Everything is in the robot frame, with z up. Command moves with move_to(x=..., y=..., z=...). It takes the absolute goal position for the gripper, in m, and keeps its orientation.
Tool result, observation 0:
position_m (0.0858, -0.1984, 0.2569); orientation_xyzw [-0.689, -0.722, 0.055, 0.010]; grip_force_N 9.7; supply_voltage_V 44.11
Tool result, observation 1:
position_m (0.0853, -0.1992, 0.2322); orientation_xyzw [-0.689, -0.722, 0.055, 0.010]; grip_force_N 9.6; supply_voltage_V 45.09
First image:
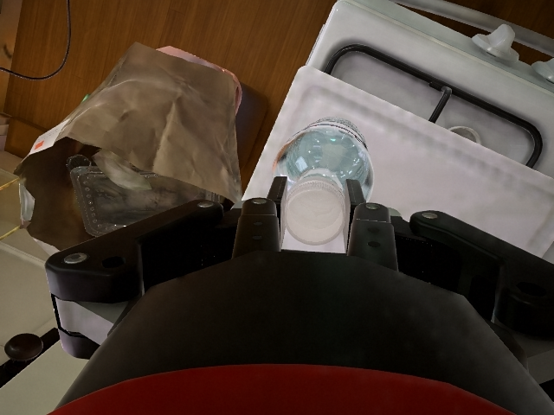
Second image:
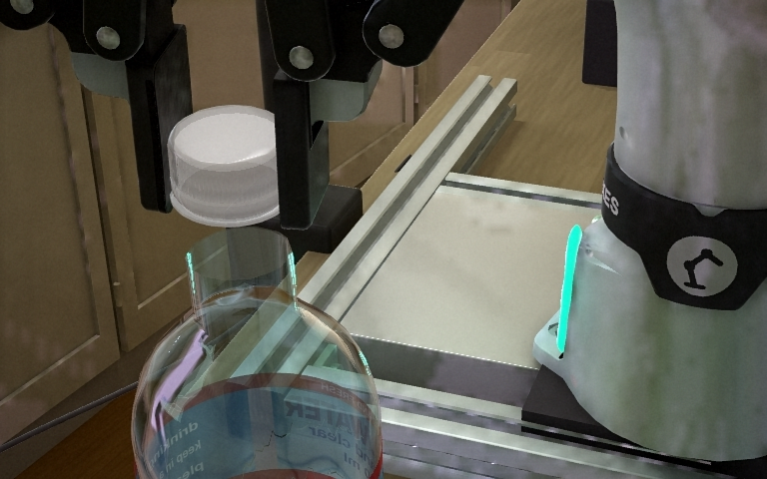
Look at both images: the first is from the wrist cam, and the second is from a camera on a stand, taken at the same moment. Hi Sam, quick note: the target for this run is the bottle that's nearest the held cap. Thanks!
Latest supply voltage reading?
45.09 V

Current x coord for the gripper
0.0853 m

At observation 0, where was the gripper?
(0.0858, -0.1984, 0.2569)
